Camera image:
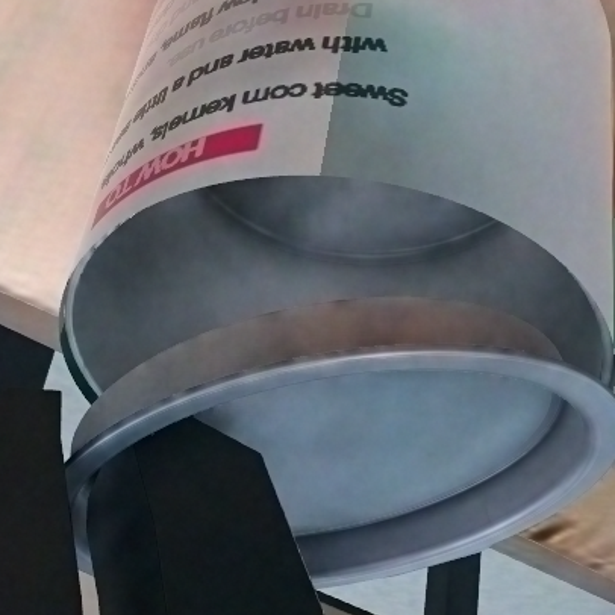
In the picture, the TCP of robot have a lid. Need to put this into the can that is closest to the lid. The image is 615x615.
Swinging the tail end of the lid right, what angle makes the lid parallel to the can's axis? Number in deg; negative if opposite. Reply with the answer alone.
-17
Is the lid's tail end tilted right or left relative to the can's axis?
Right
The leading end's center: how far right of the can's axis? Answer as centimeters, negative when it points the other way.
0.0
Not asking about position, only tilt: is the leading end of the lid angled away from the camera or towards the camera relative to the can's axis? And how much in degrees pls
Towards, 7 deg
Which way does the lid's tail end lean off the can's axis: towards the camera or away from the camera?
Away
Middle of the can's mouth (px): [323, 366]
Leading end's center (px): [309, 433]
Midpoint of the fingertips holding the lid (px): [72, 438]
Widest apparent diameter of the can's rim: 529 px
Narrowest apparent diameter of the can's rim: 324 px
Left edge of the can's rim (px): [72, 331]
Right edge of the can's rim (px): [593, 403]
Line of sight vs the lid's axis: 65 deg
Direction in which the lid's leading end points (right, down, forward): [-0.09, -0.90, 0.42]
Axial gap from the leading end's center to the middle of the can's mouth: 1.0 cm
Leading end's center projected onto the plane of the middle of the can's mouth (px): [320, 366]
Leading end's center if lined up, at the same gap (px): [312, 433]
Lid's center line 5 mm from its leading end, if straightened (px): [304, 469]
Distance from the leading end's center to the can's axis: 0.0 cm
